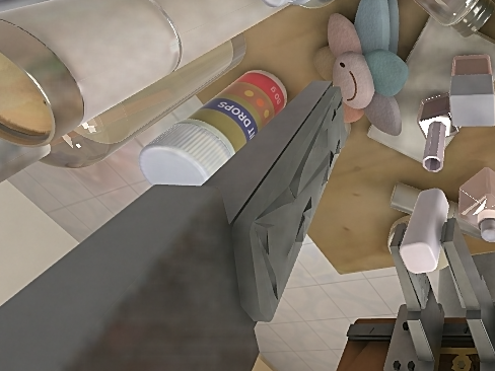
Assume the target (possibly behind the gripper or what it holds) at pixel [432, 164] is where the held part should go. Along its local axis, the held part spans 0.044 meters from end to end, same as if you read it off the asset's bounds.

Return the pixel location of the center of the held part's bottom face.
(433, 201)
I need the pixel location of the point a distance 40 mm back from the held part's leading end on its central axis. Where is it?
(419, 253)
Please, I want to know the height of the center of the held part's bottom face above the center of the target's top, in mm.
31 mm
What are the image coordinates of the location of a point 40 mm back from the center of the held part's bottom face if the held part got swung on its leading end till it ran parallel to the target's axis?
(425, 268)
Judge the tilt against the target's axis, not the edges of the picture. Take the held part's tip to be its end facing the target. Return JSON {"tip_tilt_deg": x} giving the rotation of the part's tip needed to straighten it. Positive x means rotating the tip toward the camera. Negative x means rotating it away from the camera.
{"tip_tilt_deg": 13}
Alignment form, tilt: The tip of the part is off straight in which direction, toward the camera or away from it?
The tip is off straight by 13° away from the camera.
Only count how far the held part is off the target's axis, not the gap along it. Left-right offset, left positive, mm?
-4 mm
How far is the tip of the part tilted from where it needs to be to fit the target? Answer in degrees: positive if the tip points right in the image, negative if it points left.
+6°
